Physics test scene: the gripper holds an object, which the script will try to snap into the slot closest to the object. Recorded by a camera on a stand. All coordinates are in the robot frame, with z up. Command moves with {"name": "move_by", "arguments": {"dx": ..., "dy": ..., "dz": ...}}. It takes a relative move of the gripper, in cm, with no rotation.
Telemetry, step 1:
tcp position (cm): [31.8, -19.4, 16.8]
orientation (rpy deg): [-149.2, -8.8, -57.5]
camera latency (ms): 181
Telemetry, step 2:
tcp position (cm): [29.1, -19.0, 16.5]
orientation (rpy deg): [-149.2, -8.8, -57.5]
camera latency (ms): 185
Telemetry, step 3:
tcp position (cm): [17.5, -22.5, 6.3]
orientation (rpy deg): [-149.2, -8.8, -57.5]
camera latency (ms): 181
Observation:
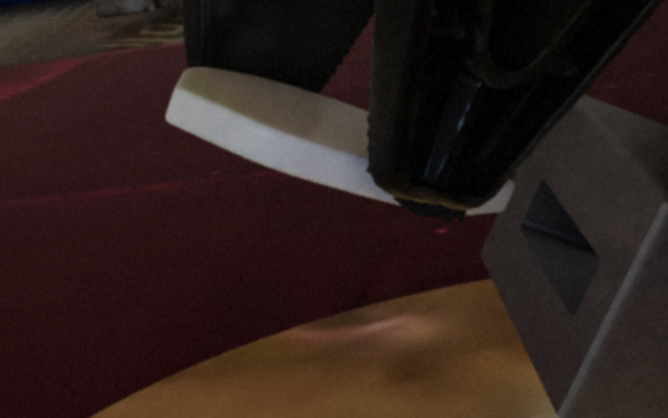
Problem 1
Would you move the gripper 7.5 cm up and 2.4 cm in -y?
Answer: {"name": "move_by", "arguments": {"dx": 0.0, "dy": -2.4, "dz": 7.5}}

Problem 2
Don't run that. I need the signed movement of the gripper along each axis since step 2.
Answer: [-11.6, -3.5, -10.2]
